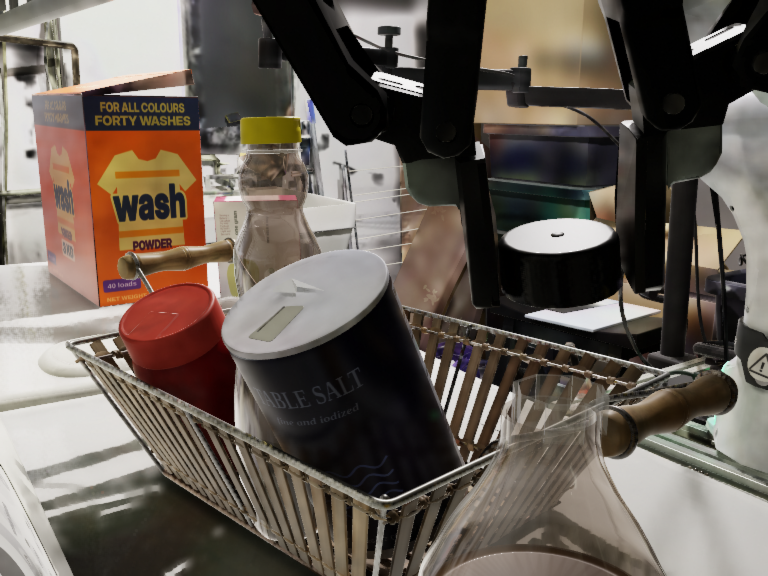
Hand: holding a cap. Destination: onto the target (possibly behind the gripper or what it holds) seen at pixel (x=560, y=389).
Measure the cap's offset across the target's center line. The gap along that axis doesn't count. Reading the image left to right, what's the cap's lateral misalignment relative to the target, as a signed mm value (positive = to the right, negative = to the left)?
-1.3 mm

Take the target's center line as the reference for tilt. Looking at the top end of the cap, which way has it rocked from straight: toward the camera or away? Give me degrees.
Toward the camera, 10°

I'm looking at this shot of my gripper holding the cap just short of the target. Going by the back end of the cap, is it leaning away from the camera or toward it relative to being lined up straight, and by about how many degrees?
Toward the camera, 10°

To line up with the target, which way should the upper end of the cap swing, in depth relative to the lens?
Away from the lens

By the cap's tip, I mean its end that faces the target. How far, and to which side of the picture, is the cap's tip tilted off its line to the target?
5° to the right

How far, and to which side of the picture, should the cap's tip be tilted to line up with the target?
5° to the left

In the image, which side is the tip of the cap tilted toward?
Right

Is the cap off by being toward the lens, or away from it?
Away from the lens, 2.7 mm.

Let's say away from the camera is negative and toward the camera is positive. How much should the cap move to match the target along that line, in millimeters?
+2.7 mm
